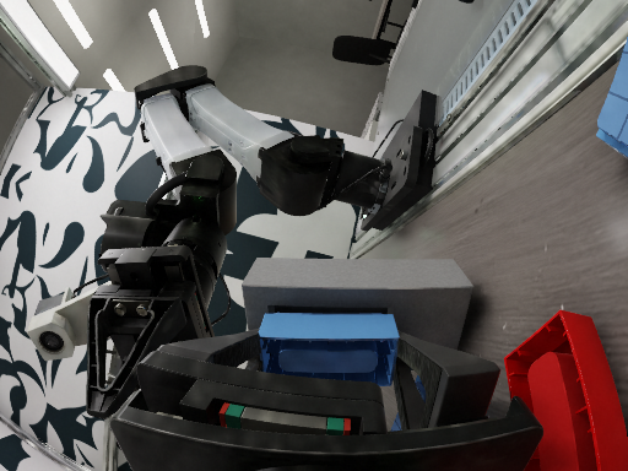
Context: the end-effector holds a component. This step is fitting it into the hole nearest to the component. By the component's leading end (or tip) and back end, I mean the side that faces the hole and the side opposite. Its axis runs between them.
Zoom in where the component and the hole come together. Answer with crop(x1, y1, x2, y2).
crop(200, 201, 470, 471)
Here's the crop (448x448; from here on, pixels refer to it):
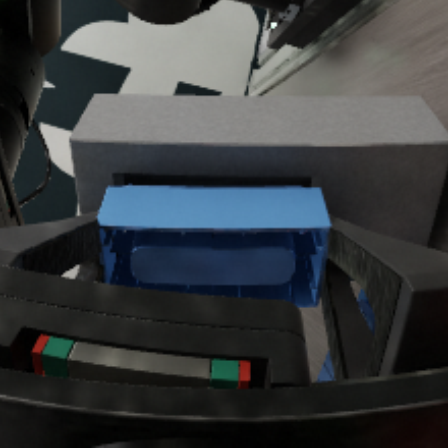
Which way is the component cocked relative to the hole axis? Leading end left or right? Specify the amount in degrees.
1° left
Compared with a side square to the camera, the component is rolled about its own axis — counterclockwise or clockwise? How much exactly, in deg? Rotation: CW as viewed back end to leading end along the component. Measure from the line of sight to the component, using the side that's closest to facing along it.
1° counterclockwise
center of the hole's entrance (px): [215, 218]
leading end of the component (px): [214, 219]
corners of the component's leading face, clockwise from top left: [119, 183], [309, 184], [301, 249], [126, 248]
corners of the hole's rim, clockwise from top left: [112, 172], [321, 176], [310, 256], [121, 251]
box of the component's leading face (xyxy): [119, 183, 309, 249]
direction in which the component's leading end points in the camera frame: [0.06, -0.33, 0.94]
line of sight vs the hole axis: 38°
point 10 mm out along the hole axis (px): [214, 237]
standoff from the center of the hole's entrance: 3.6 mm
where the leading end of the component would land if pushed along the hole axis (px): [214, 213]
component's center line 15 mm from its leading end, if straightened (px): [212, 250]
